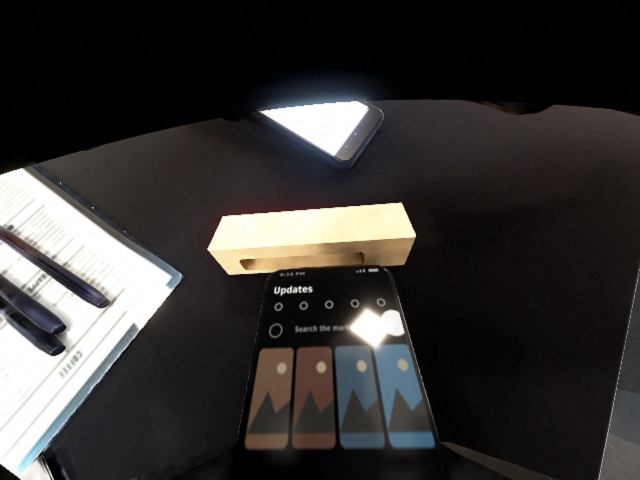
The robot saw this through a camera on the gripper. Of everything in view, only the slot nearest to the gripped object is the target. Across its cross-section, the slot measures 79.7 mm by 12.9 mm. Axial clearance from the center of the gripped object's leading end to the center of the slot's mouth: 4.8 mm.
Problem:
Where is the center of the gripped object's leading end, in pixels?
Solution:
(327, 269)
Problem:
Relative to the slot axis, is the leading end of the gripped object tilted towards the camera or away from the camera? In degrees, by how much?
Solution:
0 degrees
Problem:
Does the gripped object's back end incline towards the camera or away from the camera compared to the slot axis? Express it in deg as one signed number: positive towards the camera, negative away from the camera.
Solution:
0
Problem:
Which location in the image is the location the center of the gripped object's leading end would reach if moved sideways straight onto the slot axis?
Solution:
(301, 268)
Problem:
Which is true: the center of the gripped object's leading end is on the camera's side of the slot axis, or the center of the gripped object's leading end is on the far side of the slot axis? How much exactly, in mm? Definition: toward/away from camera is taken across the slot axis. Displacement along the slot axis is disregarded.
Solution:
Far side, 0.9 mm
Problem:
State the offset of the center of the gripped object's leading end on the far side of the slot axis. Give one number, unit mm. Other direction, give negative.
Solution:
+0.9
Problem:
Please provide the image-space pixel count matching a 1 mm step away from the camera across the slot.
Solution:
0.9
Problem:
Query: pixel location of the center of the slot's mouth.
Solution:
(301, 261)
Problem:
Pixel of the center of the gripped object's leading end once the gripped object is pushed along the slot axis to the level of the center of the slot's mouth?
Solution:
(327, 262)
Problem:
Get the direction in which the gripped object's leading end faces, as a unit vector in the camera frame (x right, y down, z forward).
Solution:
[-0.01, -0.76, 0.65]
